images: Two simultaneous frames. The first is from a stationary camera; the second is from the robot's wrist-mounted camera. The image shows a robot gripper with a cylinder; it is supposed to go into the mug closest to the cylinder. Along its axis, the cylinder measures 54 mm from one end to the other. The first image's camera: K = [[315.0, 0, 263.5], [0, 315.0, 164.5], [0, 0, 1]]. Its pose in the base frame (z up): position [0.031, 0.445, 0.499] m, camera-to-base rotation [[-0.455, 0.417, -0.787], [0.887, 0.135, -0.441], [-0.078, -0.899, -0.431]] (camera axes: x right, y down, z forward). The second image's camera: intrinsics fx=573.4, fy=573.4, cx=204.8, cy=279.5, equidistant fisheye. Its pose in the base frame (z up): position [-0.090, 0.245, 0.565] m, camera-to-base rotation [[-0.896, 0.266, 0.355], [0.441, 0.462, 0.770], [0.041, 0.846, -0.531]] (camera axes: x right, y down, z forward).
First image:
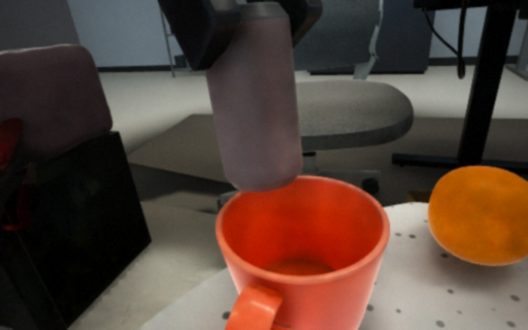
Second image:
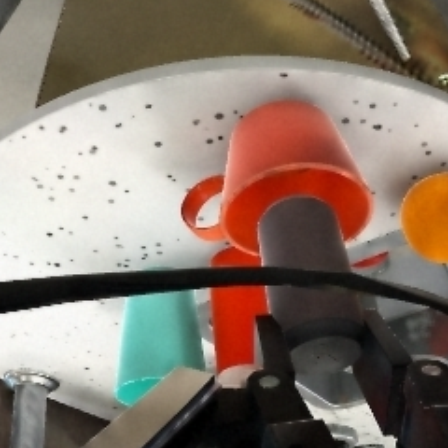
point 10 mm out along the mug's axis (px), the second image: (301,238)
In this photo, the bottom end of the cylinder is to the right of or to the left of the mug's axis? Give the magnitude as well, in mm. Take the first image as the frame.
left, 11.3 mm
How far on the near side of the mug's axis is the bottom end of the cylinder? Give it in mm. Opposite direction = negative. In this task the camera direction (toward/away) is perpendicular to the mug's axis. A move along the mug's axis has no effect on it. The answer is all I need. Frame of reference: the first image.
-8.4
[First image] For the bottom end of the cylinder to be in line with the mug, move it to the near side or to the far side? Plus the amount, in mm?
near side, 8.4 mm
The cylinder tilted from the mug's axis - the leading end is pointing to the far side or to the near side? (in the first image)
near side
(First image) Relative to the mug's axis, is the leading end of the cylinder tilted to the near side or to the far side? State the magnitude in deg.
near side, 5°
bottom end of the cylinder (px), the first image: (265,178)
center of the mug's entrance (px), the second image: (297,217)
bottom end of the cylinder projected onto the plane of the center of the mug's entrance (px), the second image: (291,193)
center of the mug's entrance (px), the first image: (300,216)
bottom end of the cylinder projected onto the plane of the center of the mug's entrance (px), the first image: (267,204)
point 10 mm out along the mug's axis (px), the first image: (299,191)
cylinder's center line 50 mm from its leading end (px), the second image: (321,344)
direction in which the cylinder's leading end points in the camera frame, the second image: [-0.05, -0.79, 0.61]
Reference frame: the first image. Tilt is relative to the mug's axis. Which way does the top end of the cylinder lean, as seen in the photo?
Left
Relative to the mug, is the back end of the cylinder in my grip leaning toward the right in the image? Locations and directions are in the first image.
No
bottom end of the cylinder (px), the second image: (296,218)
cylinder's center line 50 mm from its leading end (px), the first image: (243,24)
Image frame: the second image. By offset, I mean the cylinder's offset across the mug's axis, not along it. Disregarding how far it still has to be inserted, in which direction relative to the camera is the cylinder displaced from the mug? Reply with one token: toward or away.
toward
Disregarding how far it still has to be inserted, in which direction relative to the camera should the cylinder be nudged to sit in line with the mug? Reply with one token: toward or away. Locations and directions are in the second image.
away
